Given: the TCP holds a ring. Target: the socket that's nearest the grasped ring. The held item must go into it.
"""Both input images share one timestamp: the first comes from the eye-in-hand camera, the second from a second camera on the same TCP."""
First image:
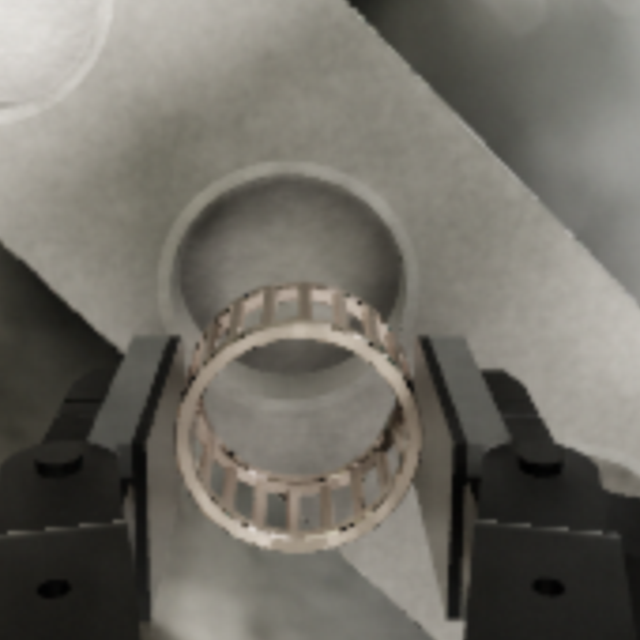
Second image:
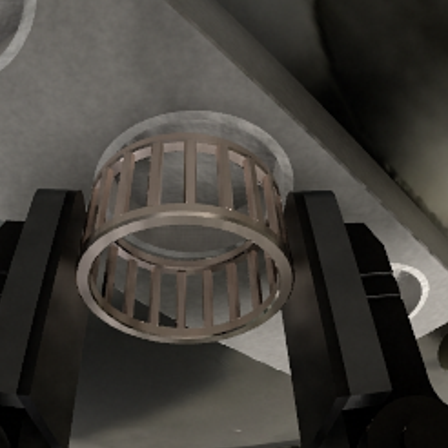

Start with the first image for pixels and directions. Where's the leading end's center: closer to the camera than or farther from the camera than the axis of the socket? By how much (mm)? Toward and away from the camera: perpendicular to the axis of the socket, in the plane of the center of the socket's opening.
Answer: farther, 10 mm
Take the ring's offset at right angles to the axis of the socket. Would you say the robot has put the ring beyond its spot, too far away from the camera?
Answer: Yes
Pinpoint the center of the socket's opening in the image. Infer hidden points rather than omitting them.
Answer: [288, 289]
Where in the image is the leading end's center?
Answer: [298, 387]
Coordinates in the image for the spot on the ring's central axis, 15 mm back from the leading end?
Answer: [298, 431]
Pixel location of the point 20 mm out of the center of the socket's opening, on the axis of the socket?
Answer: [285, 333]
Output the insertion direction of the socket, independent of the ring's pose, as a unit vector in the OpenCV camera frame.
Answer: [-0.01, -0.22, 0.98]
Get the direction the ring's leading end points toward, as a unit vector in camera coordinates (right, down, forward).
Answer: [-0.02, -0.22, 0.98]
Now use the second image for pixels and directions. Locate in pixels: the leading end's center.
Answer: [185, 207]
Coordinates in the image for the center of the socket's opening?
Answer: [193, 193]
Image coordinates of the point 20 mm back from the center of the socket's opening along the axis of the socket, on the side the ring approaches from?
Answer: [196, 267]
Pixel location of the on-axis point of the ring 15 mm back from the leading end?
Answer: [184, 274]
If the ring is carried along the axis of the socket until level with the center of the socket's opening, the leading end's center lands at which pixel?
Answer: [184, 155]
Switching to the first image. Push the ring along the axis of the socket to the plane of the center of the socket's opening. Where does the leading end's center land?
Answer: [300, 351]
